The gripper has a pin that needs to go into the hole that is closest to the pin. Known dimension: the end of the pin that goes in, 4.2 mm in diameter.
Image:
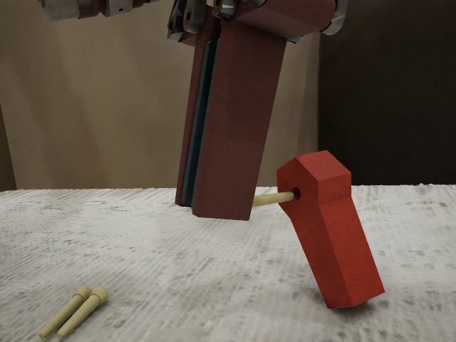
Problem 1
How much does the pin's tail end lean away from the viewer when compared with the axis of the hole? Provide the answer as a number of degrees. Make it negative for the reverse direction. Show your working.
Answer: Leading end at (292, 195)
10 mm back along its center line: (270, 198)
If it were straight, that would be at (271, 200)
The difference has a component of 1.1 px away from the viewer
At about 1.41 px/mm, that's 1.1 / 1.41 = 0.8 mm
Its tail end leans asin(0.8 / 10) = 5° that way, so its leading end points toward the viewer
Final answer: 5

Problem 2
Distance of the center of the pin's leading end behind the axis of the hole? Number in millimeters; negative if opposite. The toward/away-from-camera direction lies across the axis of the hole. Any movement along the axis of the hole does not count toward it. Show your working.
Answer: Leading end at (292, 195), hole at (296, 193)
Gap along the axis ≈ 0.8 mm
Pushed straight in, it lands at (293, 195)
Its miss has a component of 2.9 px away from the viewer
Scale that way ≈ 1.51 px/mm
Offset = 2.9 / 1.51 = 1.9 mm
Final answer: 1.9

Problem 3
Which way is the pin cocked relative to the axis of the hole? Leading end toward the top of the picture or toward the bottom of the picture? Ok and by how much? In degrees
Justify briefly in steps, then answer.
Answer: Leading end at (292, 195)
10 mm back along its center line: (270, 198)
If it were straight, that would be at (271, 200)
The difference has a component of 2.1 px toward the top of the picture
At about 2.59 px/mm, that's 2.1 / 2.59 = 0.8 mm
Its tail end leans asin(0.8 / 10) = 5° that way, so its leading end points toward the bottom of the picture
Final answer: Down, 5 deg
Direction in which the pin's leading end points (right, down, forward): [0.92, -0.11, 0.39]
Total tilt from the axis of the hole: 7 deg
